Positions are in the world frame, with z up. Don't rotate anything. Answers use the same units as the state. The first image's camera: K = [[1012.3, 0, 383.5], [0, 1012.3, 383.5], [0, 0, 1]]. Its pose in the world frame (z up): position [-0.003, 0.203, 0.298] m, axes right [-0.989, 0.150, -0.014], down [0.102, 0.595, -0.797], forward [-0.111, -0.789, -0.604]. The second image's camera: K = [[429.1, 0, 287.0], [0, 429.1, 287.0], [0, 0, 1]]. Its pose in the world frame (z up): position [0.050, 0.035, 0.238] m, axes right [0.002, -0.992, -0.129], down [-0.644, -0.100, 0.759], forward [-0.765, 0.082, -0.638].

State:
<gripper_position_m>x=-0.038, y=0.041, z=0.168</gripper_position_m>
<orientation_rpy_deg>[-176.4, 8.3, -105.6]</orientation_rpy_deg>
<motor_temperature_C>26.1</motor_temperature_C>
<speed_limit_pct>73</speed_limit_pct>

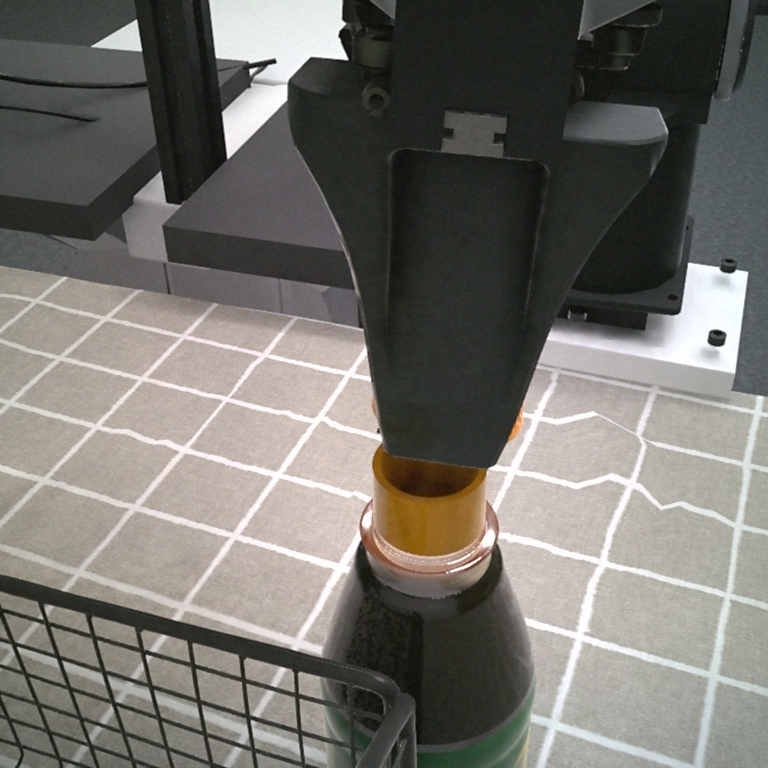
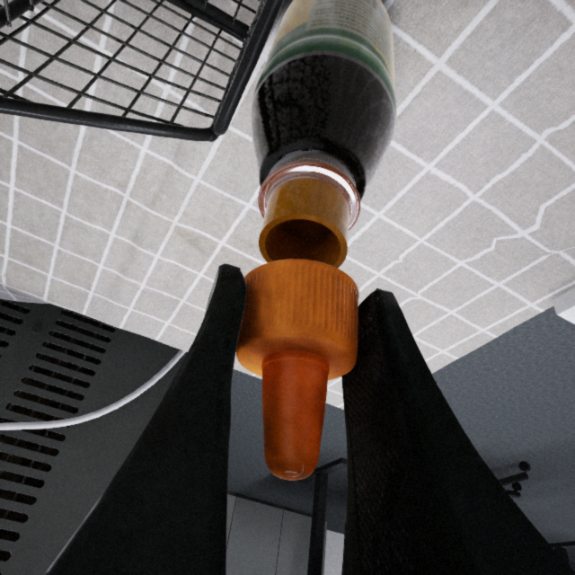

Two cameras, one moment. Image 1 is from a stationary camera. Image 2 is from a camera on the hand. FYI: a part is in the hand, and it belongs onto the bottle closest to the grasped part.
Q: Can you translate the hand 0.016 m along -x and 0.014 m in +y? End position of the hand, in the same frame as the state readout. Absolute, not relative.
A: x=-0.054, y=0.055, z=0.168
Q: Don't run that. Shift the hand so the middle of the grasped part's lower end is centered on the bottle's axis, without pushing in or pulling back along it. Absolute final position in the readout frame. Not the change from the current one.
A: x=-0.035, y=0.042, z=0.168
